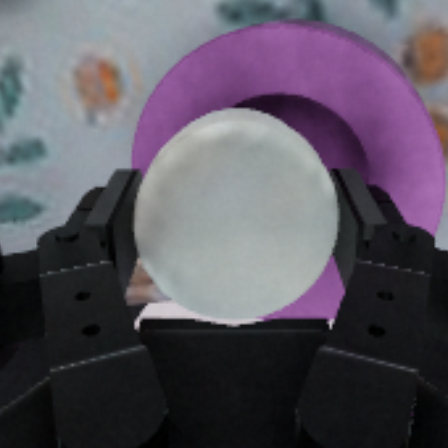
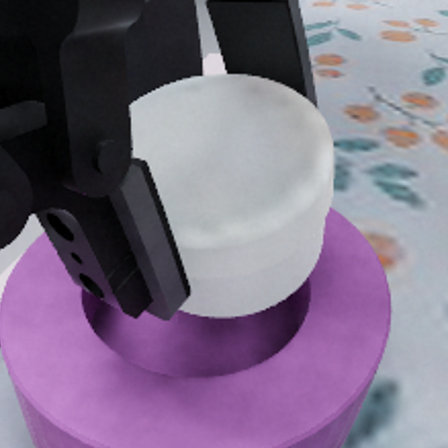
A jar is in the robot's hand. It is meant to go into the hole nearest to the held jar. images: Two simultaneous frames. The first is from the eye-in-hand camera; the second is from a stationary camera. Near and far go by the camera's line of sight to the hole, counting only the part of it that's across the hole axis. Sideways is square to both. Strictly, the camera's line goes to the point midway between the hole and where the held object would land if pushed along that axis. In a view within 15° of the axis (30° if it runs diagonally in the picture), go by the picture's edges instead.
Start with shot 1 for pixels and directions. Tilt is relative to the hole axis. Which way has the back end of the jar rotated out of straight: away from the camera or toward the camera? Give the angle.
Toward the camera, 6°
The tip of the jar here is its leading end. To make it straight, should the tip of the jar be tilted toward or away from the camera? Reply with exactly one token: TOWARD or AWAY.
TOWARD
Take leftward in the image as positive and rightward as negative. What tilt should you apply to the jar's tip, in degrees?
-11°
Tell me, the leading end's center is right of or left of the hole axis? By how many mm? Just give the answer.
Left, 11.0 mm
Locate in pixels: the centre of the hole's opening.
(277, 186)
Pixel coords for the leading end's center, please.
(234, 190)
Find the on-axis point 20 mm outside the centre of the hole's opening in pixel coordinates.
(266, 209)
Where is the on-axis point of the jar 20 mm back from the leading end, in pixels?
(234, 214)
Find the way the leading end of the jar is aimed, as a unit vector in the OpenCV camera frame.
[0.03, -0.28, 0.96]
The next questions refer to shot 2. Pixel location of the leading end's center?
(224, 233)
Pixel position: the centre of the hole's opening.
(195, 280)
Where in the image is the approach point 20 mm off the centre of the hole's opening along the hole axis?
(194, 214)
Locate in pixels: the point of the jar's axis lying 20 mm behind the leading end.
(214, 174)
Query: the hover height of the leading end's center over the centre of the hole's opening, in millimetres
6.9 mm
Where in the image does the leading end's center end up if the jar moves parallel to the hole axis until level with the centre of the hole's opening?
(223, 254)
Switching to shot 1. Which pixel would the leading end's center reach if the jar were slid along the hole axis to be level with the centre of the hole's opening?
(239, 183)
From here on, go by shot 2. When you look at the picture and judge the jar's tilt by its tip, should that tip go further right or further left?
The tip should go further left.
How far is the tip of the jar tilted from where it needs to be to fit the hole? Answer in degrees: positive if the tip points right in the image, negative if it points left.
+7°
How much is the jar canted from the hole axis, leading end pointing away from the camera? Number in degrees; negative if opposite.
11
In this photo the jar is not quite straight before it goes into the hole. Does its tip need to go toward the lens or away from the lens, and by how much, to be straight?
Toward the lens, 11°
